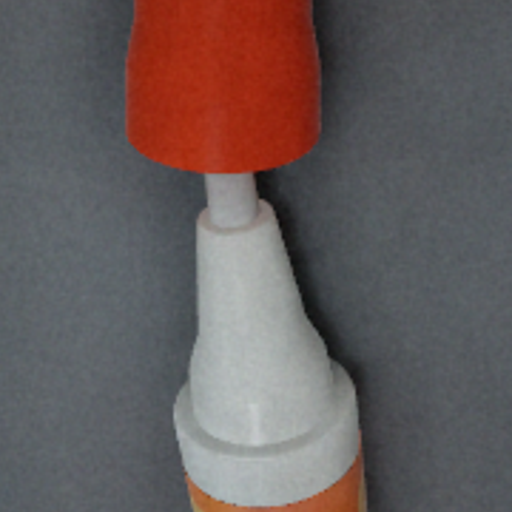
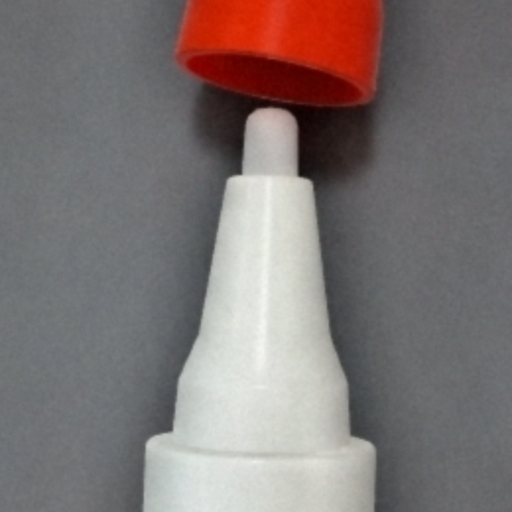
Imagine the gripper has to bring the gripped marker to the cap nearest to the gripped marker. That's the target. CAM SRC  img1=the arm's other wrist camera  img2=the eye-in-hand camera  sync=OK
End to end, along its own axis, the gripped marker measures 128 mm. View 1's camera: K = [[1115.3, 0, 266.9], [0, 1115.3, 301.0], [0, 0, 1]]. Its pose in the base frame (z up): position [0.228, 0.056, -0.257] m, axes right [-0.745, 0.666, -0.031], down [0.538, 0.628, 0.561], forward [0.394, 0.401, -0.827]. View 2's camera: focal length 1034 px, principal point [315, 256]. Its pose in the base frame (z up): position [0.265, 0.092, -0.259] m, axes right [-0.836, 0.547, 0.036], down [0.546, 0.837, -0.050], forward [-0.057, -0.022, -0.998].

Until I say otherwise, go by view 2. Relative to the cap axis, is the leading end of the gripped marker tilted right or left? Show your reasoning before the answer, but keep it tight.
Leading end at [272, 109]
20 mm back along its center line: [263, 392]
If it were straight, that would be at [222, 388]
The difference has a component of 40.6 px right
At about 14.27 px/mm, that's 40.6 / 14.27 = 2.8 mm
Its back end leans asin(2.8 / 20) = 8° that way, so its leading end points left
Answer: left
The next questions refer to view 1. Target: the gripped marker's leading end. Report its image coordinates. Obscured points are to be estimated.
[226, 156]
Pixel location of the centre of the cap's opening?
[223, 129]
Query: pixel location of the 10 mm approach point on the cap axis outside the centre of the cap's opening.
[223, 244]
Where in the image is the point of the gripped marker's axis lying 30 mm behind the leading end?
[272, 455]
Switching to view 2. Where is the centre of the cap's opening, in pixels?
[274, 80]
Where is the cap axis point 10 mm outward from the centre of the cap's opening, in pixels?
[249, 217]
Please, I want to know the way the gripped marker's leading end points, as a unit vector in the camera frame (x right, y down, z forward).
[0.03, -1.00, 0.05]
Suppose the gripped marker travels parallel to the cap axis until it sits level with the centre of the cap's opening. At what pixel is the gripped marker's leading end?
[277, 80]
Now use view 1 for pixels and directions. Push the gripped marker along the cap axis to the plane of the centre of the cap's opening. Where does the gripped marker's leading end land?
[226, 130]
